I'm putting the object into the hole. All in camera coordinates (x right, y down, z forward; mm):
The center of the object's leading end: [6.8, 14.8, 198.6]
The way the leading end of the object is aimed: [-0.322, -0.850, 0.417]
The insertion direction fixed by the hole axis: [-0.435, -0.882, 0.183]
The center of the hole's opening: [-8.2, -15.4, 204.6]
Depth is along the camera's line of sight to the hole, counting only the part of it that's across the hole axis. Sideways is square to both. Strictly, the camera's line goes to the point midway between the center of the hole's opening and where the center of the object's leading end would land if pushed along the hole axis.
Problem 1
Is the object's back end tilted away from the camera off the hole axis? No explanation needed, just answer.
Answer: No

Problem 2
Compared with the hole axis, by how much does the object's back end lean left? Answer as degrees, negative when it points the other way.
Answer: 5

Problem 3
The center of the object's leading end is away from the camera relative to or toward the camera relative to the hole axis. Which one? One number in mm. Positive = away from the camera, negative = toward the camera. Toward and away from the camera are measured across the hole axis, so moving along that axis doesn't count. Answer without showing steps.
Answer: 0.2
